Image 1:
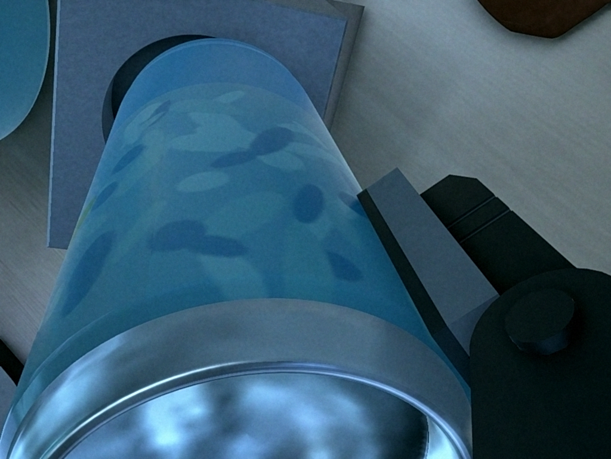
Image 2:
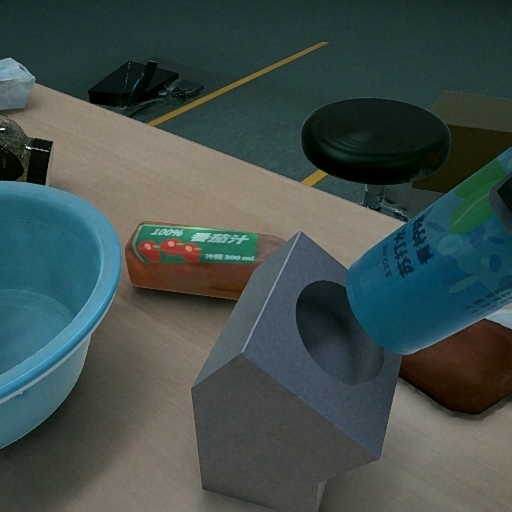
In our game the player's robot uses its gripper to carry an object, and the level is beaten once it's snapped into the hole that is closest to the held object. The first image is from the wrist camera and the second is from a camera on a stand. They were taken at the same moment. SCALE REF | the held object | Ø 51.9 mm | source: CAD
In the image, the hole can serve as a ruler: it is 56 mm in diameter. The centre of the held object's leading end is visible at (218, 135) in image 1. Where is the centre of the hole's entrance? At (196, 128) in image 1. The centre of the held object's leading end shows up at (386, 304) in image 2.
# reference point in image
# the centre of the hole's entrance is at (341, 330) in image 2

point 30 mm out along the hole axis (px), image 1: (195, 165)
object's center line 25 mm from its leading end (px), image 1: (221, 171)
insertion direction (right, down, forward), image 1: [-0.15, -0.47, 0.87]
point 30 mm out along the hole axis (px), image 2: (383, 304)
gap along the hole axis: 25 mm
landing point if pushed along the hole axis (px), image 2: (352, 326)
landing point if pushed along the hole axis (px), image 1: (216, 108)
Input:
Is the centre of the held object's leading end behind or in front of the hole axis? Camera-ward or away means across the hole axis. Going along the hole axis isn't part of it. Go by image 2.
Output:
behind
